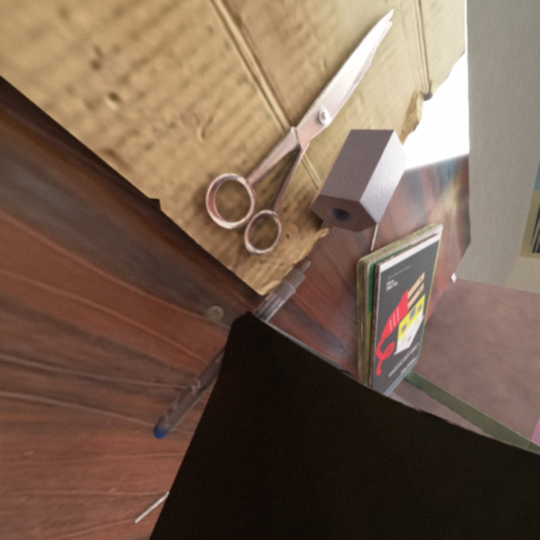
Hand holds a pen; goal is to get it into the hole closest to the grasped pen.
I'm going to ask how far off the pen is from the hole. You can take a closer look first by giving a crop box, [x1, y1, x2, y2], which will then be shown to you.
[230, 200, 390, 360]
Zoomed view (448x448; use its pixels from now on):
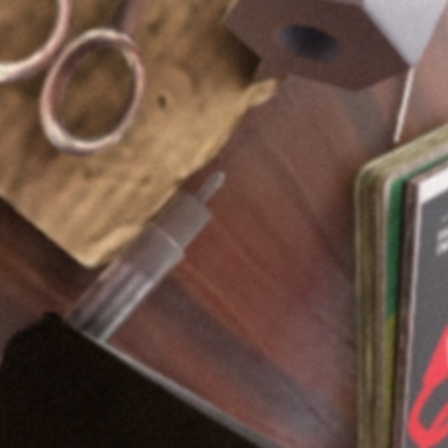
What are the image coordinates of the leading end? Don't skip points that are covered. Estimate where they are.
[221, 173]
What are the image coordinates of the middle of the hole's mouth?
[308, 43]
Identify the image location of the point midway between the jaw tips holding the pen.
[87, 332]
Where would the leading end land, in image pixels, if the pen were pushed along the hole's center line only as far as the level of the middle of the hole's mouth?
[289, 35]
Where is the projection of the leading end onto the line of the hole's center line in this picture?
[241, 182]
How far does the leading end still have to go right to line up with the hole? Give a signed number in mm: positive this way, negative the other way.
4.0
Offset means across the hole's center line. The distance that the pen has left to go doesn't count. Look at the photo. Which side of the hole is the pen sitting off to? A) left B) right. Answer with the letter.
A
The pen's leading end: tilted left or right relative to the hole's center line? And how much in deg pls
right, 15°
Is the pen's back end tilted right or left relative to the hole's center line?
left
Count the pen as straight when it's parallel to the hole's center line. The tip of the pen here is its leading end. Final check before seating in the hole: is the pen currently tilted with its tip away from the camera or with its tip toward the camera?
It is tilted with its tip 5° away from the camera.
